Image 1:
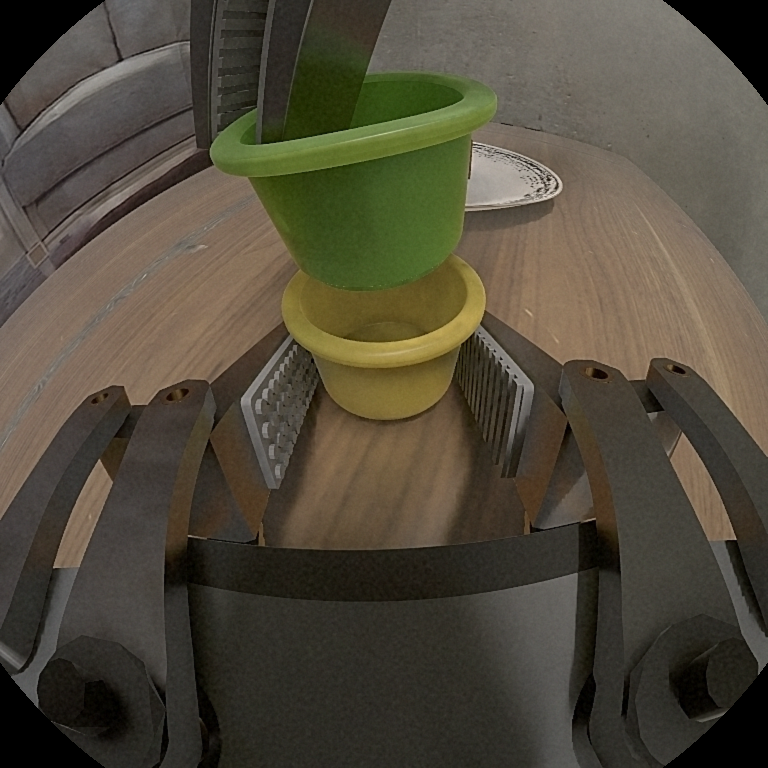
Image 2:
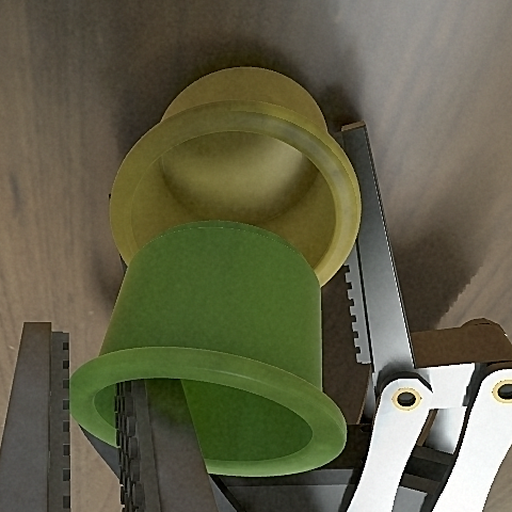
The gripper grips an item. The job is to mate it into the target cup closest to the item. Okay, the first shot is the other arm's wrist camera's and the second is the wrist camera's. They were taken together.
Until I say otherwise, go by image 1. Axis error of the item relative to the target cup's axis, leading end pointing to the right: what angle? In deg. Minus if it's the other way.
6
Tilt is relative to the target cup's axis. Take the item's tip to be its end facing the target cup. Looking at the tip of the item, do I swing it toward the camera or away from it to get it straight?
Toward
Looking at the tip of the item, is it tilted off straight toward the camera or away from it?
Away
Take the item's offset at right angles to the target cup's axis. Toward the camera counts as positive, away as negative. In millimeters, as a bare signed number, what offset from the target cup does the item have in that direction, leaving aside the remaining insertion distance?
1.8
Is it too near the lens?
Yes
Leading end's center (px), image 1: (376, 236)
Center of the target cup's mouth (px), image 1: (382, 282)
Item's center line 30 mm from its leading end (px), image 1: (351, 116)
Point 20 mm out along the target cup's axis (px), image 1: (377, 212)
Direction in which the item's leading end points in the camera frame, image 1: [0.14, 0.44, 0.89]
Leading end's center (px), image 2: (221, 280)
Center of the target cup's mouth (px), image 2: (228, 230)
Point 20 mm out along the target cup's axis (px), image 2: (219, 289)
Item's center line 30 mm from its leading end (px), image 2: (201, 410)
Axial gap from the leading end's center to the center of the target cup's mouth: 14.7 mm
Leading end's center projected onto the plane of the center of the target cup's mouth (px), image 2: (227, 237)
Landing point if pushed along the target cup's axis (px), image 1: (380, 286)
